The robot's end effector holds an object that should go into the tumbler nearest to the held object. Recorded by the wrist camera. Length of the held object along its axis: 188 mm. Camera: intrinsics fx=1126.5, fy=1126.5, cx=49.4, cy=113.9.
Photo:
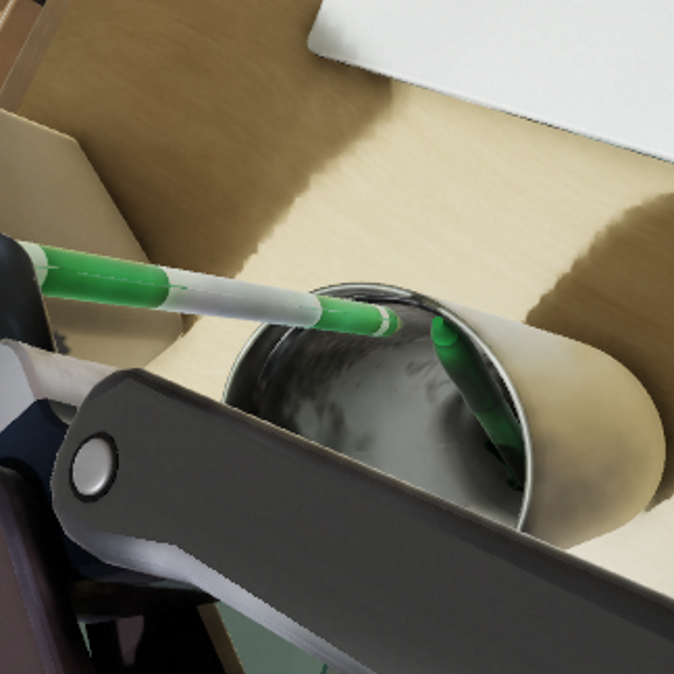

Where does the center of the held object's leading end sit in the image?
(400, 324)
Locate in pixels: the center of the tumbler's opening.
(361, 444)
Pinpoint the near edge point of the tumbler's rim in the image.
(526, 462)
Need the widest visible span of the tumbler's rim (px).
331 px
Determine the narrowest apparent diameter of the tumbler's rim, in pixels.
293 px
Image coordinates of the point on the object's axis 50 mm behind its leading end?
(317, 311)
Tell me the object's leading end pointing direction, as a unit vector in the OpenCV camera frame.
[0.59, 0.20, 0.78]
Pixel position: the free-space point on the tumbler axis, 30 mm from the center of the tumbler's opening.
(310, 446)
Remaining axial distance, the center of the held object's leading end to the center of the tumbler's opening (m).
0.000 m
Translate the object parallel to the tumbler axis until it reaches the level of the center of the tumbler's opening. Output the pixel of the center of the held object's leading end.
(401, 324)
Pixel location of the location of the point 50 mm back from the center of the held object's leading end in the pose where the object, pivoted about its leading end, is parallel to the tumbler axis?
(316, 307)
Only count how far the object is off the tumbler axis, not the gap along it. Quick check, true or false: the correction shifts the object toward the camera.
False
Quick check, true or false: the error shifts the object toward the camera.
True
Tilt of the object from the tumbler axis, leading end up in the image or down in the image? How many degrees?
up, 1°
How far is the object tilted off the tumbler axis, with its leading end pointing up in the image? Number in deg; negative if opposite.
1
